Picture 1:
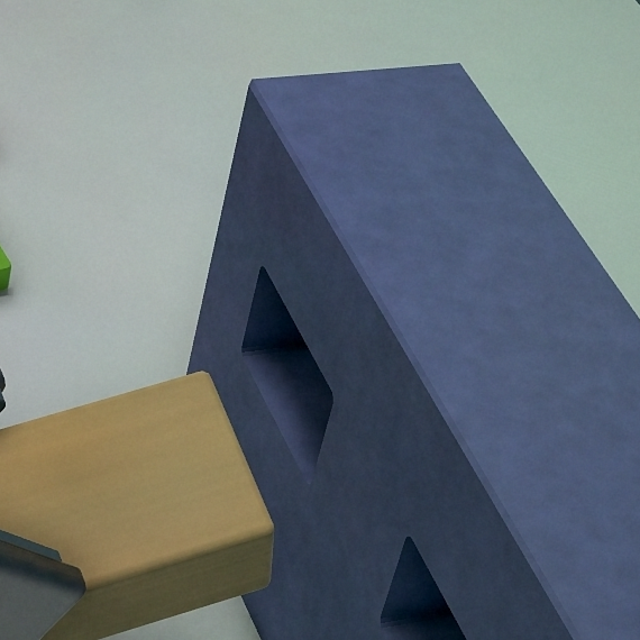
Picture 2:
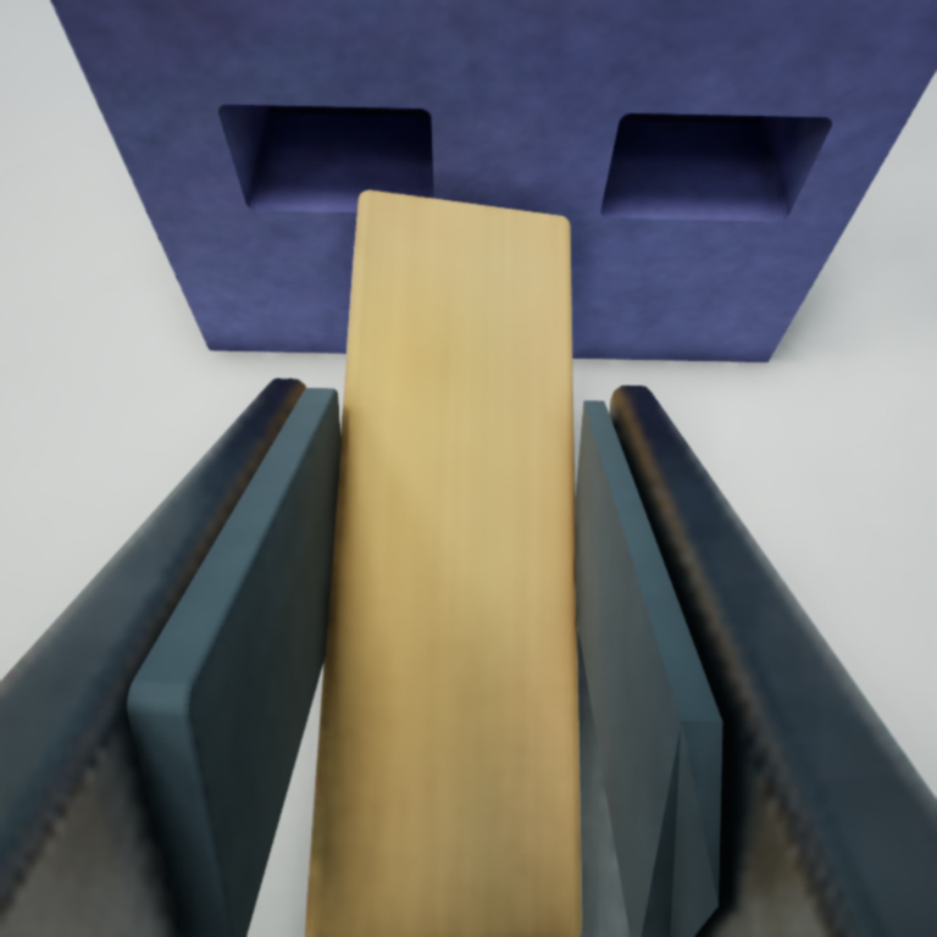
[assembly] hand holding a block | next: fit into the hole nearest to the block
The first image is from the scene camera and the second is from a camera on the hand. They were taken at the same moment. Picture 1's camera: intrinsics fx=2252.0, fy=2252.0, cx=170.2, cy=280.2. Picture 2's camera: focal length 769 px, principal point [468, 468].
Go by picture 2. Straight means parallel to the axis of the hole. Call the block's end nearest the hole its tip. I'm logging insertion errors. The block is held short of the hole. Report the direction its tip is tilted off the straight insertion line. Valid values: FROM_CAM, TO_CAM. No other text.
TO_CAM

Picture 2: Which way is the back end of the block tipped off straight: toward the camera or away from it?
The back end is tipped away from the camera.

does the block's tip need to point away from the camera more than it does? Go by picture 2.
yes

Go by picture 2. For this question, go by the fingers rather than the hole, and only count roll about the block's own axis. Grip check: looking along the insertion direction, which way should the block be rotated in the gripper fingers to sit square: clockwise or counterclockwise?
Counterclockwise

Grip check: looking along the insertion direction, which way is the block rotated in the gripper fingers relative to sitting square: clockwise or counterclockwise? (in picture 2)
Clockwise

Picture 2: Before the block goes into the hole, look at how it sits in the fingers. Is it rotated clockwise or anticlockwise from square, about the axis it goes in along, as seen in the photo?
It's rotated clockwise from square.

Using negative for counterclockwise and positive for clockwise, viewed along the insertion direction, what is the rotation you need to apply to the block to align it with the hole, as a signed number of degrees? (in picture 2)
-10°

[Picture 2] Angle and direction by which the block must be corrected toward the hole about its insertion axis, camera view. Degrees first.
10° counterclockwise

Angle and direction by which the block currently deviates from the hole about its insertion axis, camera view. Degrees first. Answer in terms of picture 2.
10° clockwise

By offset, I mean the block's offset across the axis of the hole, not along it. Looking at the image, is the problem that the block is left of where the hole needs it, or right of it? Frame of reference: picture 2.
It's right of it.

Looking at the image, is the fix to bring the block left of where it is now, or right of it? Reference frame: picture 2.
The fix is to bring it left.

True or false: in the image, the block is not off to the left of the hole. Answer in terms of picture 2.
True

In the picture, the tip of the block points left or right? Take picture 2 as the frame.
left
